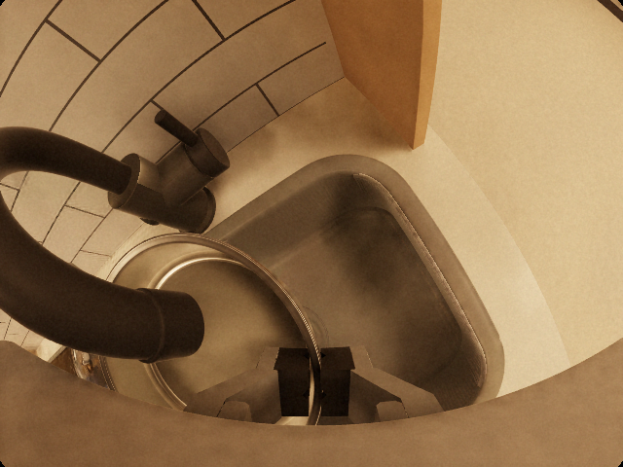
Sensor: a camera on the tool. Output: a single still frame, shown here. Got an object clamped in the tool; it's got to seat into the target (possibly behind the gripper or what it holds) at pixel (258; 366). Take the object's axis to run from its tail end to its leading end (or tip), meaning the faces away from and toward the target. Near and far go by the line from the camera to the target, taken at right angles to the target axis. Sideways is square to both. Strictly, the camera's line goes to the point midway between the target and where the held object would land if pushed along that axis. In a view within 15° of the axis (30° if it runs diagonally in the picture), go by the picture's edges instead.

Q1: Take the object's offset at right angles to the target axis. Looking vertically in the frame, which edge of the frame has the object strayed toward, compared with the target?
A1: The top edge
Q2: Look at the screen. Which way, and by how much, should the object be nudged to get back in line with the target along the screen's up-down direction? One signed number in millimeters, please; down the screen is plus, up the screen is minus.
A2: +15.7 mm
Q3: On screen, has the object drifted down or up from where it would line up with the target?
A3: Up
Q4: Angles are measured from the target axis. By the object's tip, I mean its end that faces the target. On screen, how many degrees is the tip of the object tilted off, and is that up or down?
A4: 9.3°, up
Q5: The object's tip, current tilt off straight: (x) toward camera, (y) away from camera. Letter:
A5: y
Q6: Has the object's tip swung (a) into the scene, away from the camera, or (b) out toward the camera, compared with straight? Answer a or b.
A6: a
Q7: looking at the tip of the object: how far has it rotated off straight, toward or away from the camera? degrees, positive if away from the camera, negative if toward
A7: +6.8°
